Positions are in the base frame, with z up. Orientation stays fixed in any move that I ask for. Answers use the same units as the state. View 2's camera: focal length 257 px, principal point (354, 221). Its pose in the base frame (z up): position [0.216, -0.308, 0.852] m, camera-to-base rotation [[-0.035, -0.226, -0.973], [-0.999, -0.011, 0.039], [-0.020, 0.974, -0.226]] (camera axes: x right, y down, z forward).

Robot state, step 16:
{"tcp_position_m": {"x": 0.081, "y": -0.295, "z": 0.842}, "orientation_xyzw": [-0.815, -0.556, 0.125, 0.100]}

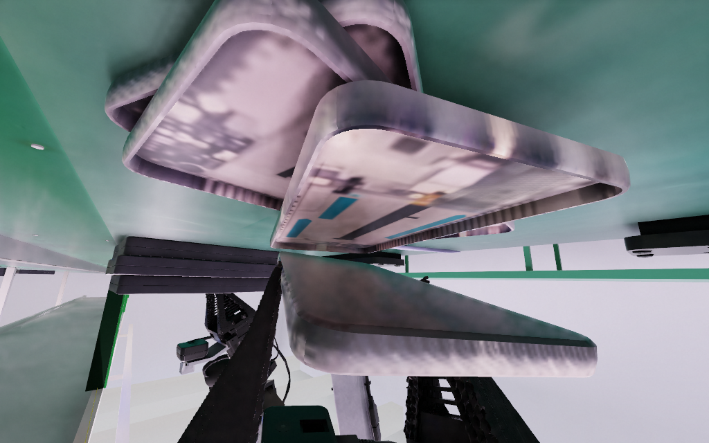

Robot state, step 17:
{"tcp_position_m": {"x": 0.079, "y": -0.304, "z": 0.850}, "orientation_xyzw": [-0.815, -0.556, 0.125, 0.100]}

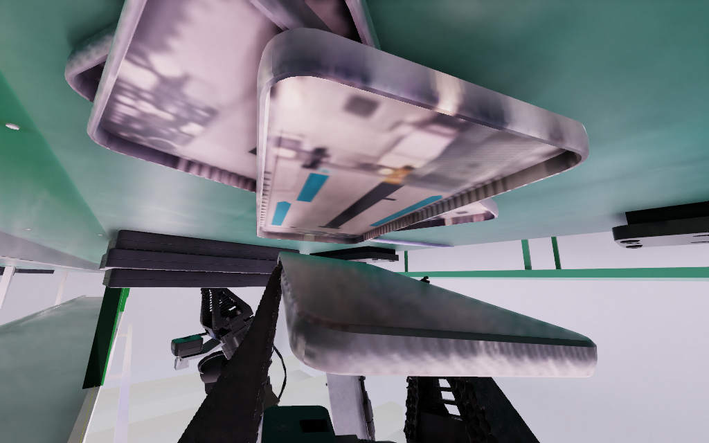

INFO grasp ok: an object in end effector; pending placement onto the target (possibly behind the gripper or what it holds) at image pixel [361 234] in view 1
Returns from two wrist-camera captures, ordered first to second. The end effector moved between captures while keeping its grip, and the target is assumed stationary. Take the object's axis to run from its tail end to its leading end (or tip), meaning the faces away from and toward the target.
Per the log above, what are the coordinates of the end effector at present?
{"x": 0.079, "y": -0.304, "z": 0.850}
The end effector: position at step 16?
{"x": 0.081, "y": -0.295, "z": 0.842}
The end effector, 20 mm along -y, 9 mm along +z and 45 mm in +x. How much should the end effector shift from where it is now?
{"x": 0.045, "y": -0.020, "z": 0.009}
